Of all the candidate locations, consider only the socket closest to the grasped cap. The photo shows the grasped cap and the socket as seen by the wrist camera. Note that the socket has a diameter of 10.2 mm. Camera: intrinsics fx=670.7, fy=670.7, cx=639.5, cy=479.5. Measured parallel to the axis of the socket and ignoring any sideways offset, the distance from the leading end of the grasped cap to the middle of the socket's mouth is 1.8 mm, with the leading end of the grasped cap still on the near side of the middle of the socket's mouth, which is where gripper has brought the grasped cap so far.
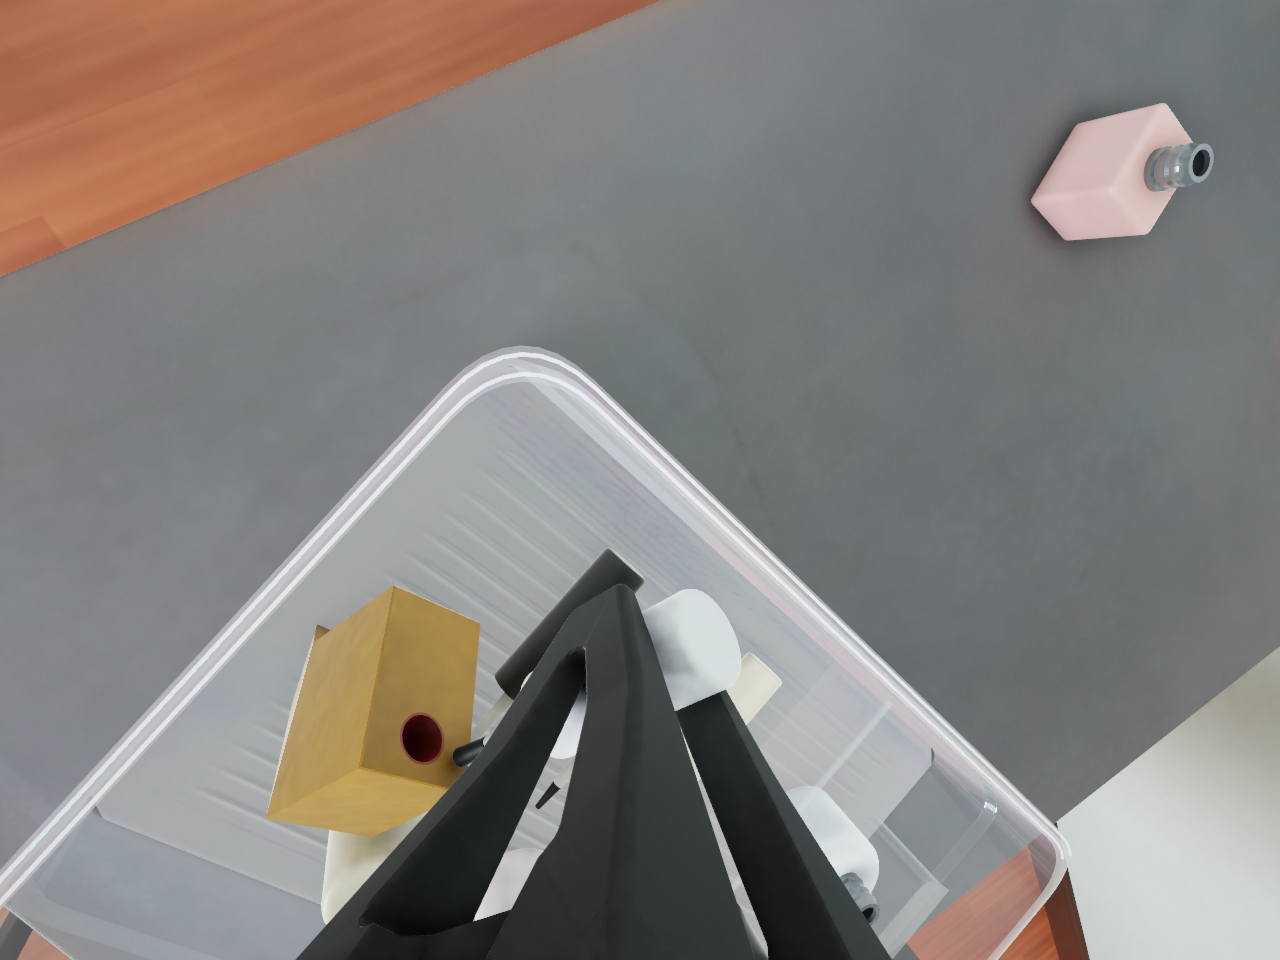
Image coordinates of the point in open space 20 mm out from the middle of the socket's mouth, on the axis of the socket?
(481, 706)
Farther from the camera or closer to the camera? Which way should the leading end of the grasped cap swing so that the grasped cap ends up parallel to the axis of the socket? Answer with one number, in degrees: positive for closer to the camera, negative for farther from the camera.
1.6
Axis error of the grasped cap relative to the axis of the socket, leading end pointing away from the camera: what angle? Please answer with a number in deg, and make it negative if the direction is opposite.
1.6
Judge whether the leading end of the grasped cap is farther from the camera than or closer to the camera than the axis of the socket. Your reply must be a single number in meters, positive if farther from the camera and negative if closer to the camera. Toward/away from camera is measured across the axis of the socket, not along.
0.006
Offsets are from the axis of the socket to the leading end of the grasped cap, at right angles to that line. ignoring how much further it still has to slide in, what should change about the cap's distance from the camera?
make it closer
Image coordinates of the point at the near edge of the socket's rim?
(404, 747)
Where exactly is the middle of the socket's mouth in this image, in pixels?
(422, 738)
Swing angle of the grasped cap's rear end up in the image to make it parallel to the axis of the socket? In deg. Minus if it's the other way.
0.2
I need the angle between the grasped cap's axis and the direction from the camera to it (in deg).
39.5 deg
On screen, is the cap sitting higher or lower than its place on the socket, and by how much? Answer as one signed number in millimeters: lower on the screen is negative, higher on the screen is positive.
-8 mm
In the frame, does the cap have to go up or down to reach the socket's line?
It has to go up in the frame.
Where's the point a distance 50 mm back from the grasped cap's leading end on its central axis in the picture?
(621, 678)
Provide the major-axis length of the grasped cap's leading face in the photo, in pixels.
21 px
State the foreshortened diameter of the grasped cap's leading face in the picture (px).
17 px
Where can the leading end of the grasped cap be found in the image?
(460, 757)
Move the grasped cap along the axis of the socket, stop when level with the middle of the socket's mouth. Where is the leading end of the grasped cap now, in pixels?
(455, 759)
